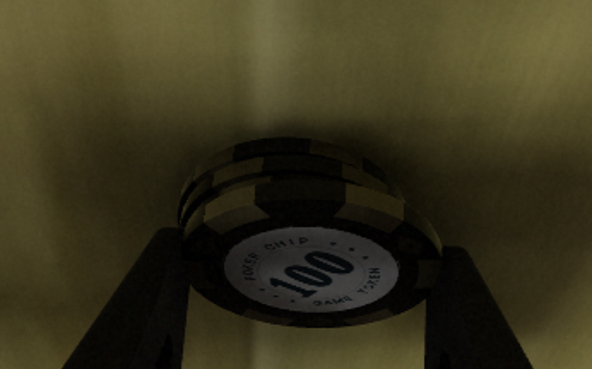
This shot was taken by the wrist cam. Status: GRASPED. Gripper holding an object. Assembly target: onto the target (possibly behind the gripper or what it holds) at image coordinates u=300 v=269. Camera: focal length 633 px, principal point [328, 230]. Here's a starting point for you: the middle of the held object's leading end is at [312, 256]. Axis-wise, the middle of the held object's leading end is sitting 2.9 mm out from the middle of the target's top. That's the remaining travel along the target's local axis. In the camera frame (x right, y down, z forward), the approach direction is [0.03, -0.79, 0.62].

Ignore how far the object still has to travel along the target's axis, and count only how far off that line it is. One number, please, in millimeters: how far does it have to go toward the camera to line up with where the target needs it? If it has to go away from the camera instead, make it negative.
-7.9 mm

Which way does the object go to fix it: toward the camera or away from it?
Away from the camera, 7.9 mm.

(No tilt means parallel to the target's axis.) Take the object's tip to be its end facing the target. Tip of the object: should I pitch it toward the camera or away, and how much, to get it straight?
Away, 5°

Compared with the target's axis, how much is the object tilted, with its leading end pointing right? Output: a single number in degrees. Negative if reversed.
-1

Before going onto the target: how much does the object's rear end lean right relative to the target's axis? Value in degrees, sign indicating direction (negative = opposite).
1

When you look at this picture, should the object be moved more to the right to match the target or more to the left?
left

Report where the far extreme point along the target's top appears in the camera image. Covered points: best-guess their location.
[297, 328]

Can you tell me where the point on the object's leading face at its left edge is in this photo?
[183, 250]

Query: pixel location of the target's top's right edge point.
[418, 276]

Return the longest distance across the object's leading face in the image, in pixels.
259 px

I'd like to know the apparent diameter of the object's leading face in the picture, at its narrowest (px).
133 px

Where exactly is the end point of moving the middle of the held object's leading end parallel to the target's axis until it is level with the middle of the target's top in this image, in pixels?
[312, 241]
